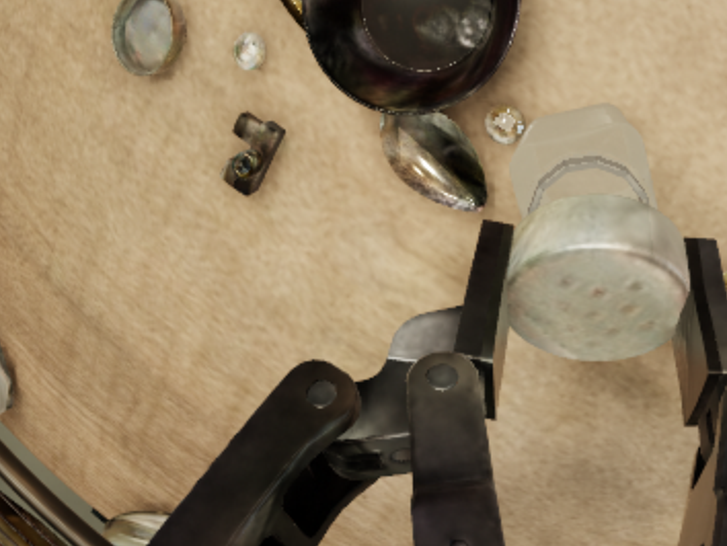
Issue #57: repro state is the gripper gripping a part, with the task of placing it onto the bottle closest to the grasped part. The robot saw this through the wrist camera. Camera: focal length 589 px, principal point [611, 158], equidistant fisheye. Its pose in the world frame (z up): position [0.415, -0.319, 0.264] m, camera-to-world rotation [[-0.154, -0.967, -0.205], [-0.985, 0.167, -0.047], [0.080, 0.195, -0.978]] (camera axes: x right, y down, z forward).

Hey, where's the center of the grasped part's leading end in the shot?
[595, 258]
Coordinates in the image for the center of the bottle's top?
[590, 222]
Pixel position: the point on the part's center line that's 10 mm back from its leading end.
[595, 291]
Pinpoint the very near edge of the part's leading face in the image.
[580, 189]
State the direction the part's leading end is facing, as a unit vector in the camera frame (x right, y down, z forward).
[-0.02, -0.59, 0.80]
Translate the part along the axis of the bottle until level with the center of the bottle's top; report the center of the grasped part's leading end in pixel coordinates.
[589, 217]
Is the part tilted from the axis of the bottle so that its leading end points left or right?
Right
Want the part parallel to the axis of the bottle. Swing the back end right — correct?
Yes
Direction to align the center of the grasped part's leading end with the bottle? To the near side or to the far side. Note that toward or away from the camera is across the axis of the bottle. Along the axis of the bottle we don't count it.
Far side
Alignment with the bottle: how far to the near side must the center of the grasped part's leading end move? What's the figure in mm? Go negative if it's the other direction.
-1.6
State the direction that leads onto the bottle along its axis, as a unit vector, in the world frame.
[0.00, 0.00, -1.00]
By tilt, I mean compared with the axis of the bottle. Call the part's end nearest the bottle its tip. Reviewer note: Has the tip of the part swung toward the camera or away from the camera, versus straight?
The tip has swung 25° toward the camera.
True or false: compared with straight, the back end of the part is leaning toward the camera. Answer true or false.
false
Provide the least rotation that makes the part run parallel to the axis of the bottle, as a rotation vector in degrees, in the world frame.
[7, 24, 0]
